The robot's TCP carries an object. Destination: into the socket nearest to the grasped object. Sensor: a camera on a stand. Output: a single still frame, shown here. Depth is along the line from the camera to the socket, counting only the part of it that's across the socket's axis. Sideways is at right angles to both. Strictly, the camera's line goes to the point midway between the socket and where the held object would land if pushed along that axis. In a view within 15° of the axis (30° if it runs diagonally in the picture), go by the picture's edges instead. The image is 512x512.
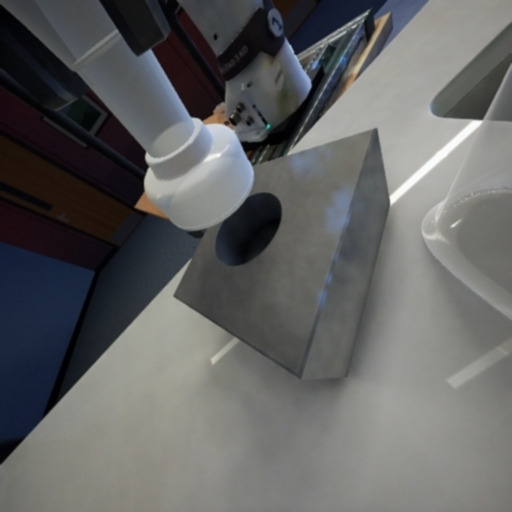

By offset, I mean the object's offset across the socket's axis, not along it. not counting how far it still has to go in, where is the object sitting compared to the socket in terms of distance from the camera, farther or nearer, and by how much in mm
farther, 5.1 mm
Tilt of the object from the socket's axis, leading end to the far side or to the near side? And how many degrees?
far side, 13 degrees
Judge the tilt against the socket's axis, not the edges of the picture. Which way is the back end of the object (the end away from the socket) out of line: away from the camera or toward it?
Toward it
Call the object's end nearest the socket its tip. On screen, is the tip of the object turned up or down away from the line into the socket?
down
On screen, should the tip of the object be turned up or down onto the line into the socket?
up
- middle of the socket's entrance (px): (244, 227)
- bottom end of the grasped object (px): (209, 190)
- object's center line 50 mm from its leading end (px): (84, 23)
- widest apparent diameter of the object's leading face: 96 px
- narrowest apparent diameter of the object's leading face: 57 px
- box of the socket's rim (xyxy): [215, 192, 281, 266]
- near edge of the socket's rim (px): (266, 246)
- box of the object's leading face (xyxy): [170, 157, 254, 230]
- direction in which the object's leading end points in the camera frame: [0.34, 0.45, 0.83]
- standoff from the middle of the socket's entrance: 23.1 mm
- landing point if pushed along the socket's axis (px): (243, 220)
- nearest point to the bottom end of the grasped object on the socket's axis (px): (209, 198)
